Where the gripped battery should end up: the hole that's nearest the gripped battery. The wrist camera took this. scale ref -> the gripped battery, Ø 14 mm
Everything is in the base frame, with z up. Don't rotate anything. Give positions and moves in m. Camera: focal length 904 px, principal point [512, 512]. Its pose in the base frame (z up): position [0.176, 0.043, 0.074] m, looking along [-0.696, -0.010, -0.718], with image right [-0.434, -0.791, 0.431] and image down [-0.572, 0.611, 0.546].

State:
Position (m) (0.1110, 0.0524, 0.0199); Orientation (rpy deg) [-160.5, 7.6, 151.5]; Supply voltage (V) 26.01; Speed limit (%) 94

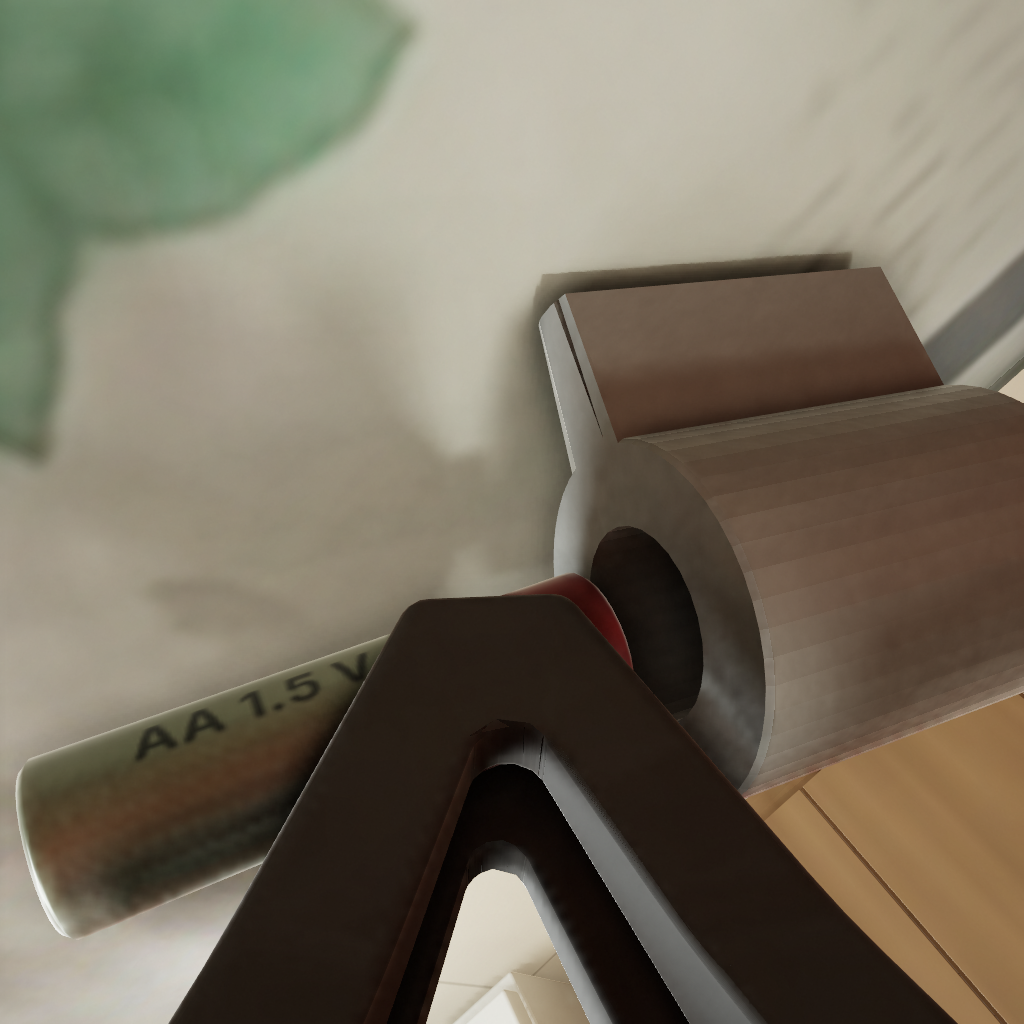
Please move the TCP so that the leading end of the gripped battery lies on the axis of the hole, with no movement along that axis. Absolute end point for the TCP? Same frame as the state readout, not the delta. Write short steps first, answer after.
Now at (0.1110, 0.0524, 0.0199)
Move by (0.0036, -0.0025, 0.0035)
x: 0.1110 + 0.0036 = 0.1146
y: 0.0524 - 0.0025 = 0.0499
z: 0.0199 + 0.0035 = 0.0234
So: (0.1146, 0.0499, 0.0234)
